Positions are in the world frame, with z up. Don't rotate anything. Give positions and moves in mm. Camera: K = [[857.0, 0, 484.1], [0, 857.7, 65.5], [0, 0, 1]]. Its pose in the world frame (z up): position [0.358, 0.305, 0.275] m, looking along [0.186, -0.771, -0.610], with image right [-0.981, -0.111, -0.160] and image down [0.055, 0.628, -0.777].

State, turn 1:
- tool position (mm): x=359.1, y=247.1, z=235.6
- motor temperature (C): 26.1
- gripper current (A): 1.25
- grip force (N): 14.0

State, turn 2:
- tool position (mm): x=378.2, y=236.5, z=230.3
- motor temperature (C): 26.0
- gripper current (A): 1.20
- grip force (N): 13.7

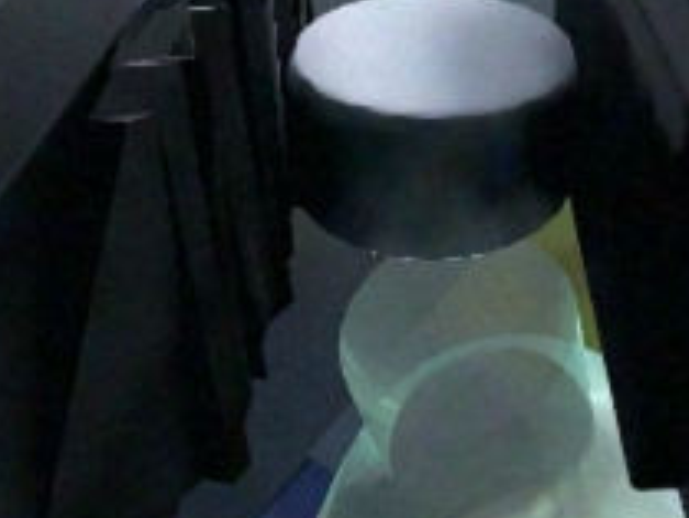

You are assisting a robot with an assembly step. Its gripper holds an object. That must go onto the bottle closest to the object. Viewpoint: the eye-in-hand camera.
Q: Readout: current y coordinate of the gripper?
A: 236.5 mm
